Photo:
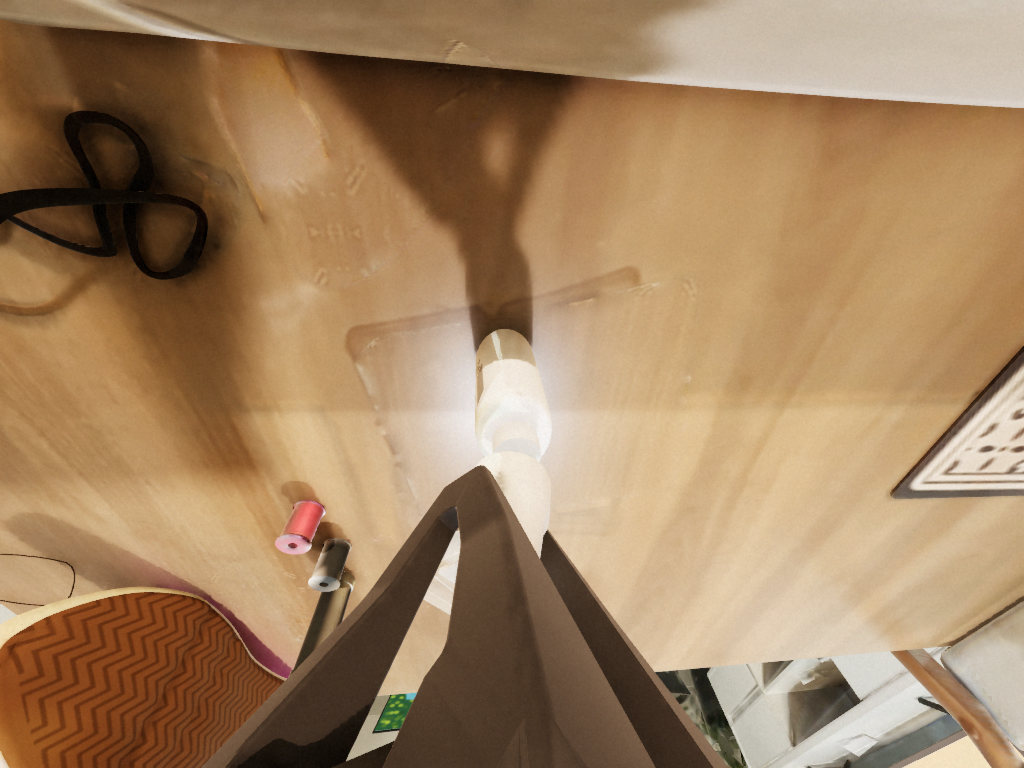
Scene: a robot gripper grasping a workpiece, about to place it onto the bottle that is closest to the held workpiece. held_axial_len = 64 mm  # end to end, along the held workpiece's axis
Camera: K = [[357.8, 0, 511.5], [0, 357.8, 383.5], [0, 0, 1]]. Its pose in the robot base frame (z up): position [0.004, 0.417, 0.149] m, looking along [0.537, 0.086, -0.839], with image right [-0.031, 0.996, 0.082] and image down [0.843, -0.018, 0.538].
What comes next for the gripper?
Tilt the workpiece's rear end 10 deg right and 5 deg farther from the camera, pivoting on its leading end. Shift the workpiece 3 mm right and 2 mm closer to the camera. Then guide it straight on.
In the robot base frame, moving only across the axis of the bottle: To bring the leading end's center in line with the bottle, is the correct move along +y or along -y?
+y
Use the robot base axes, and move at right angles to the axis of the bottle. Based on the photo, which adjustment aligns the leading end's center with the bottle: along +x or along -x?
-x
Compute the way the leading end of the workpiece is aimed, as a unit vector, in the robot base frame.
[0.06, 0.18, -0.98]
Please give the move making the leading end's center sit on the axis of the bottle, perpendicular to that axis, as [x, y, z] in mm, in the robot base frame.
[-1.8, 2.5, 0.0]
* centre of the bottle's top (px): (517, 456)
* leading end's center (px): (511, 481)
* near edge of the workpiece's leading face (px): (507, 449)
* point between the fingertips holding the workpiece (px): (495, 505)
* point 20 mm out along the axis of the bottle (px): (524, 508)
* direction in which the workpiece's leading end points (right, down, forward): [0.10, -0.48, 0.87]
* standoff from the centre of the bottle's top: 9 mm
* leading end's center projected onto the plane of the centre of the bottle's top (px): (509, 460)
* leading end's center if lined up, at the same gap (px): (519, 476)
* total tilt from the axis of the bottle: 11 deg
